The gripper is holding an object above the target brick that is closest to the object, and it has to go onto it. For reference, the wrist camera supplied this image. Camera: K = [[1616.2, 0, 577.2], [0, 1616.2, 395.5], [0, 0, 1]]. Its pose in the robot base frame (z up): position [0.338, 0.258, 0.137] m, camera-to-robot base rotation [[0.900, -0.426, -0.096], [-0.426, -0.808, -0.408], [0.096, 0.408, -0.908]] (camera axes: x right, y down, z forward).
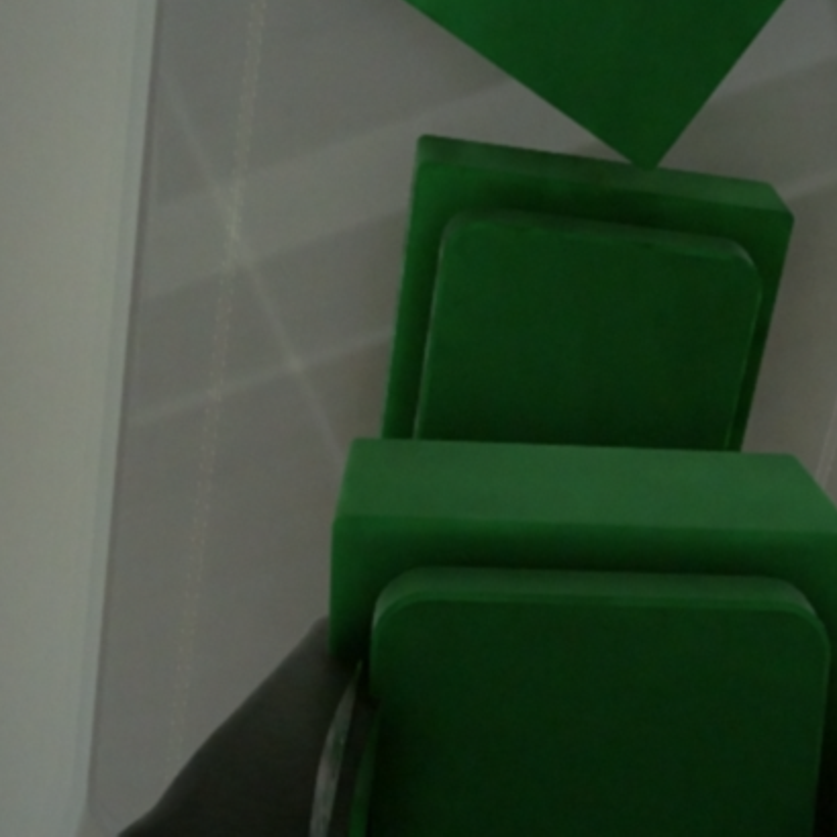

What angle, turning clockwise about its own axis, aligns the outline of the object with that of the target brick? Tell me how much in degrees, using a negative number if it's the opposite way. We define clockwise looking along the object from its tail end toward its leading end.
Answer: 5
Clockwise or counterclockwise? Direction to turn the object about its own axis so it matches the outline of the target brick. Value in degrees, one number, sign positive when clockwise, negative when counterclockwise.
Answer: 5
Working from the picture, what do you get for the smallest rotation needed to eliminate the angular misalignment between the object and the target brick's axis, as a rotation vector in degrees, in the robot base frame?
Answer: [10, -4, 0]
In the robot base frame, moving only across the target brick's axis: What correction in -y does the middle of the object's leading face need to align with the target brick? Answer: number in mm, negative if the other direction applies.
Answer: 5
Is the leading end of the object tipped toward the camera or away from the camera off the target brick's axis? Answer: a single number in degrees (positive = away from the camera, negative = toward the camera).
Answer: 11
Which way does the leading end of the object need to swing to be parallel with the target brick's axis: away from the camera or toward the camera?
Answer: Toward
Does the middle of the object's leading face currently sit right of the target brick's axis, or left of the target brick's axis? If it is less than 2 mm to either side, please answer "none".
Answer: none
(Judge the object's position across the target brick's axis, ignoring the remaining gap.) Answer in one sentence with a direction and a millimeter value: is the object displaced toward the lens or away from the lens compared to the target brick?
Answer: It is displaced 5 mm toward the lens.
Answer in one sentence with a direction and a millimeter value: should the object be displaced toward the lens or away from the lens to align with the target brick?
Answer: It should be displaced 5 mm away from the lens.
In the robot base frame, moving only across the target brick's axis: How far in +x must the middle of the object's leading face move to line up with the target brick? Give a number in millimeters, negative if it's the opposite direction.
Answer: -1
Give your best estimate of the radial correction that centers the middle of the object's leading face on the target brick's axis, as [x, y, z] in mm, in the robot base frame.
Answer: [-1.2, -5.1, 0.0]
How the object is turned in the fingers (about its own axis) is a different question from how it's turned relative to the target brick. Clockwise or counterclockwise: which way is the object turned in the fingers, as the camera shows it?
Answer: counterclockwise
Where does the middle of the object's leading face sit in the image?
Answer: [564, 656]
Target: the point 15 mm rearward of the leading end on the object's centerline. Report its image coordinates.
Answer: [581, 746]
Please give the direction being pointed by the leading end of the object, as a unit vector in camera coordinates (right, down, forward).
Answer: [-0.08, -0.23, 0.97]
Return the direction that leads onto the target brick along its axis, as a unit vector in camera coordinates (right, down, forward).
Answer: [-0.10, -0.41, 0.91]
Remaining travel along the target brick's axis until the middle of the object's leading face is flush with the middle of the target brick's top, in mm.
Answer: 23 mm
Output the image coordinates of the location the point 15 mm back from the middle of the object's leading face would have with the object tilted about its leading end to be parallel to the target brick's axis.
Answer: [584, 785]
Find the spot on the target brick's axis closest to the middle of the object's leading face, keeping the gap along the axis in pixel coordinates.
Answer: [579, 713]
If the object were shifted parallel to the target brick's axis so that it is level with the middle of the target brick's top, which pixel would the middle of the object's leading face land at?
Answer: [539, 505]
